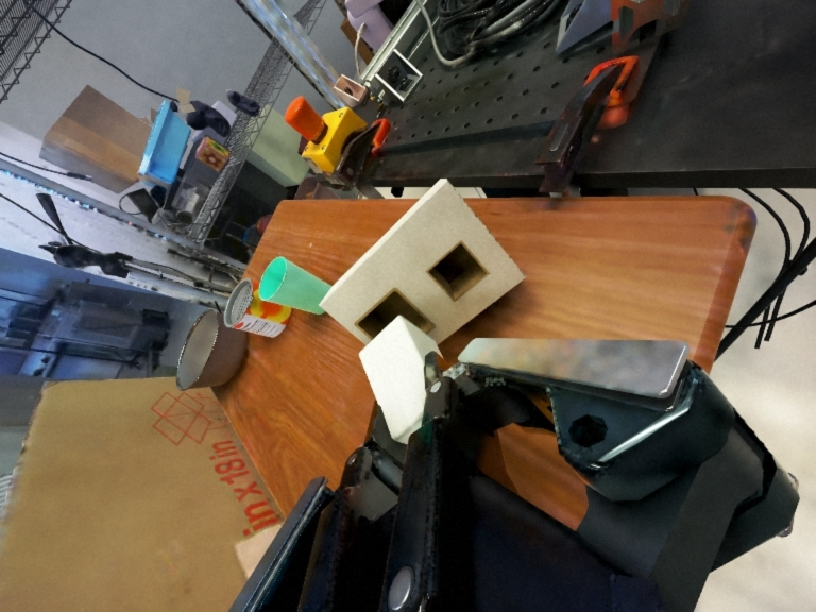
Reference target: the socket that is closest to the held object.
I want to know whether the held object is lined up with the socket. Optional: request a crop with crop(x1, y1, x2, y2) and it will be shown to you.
crop(300, 250, 490, 440)
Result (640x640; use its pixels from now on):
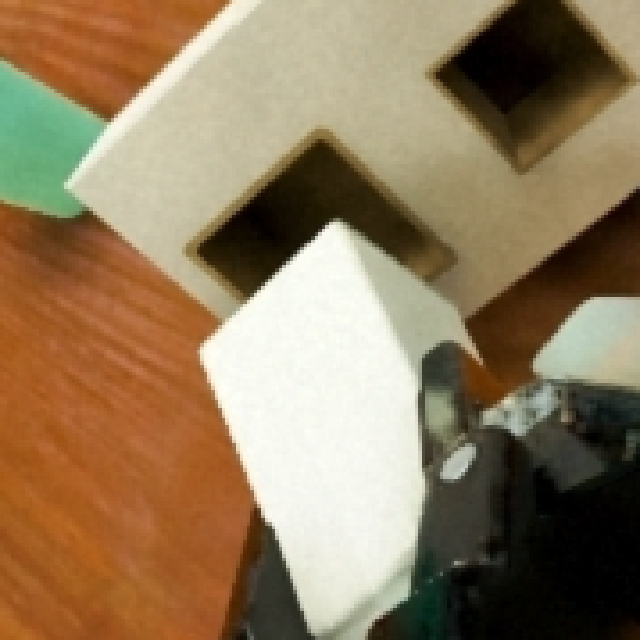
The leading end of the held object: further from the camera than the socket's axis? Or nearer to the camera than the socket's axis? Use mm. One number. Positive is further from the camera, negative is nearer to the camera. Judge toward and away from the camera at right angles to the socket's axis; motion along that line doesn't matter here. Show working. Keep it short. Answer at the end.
Leading end at [330, 324], socket at [320, 254]
Gap along the axis ≈ 19.8 mm
Pushed straight in, it lands at [334, 270]
Its miss has a component of 13.9 px further from the camera
Scale that way ≈ 4.35 px/mm
Offset = 13.9 / 4.35 = 3.2 mm
Final answer: +3.2
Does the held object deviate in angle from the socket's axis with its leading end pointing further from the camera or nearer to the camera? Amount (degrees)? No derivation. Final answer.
8° nearer
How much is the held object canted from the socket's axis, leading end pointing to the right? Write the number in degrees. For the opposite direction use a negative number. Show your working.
Leading end at [330, 324]
30 mm back along its center line: [385, 448]
If it were straight, that would be at [320, 432]
The difference has a component of 67.1 px to the right
At about 6.44 px/mm, that's 67.1 / 6.44 = 10.4 mm
Its back end leans asin(10.4 / 30) = 20° that way, so its leading end points to the left
Final answer: -20
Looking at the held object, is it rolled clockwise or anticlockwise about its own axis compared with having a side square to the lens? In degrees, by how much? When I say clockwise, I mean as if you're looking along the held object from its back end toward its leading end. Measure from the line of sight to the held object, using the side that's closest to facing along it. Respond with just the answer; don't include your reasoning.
25° anticlockwise
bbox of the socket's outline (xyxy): [193, 136, 448, 360]
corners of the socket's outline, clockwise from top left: [193, 250], [321, 136], [448, 258], [319, 360]
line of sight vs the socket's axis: 29°
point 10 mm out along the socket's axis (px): [317, 280]
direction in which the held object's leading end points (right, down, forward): [-0.32, -0.54, 0.78]
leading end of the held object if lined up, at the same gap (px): [314, 307]
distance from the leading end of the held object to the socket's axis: 4.5 mm
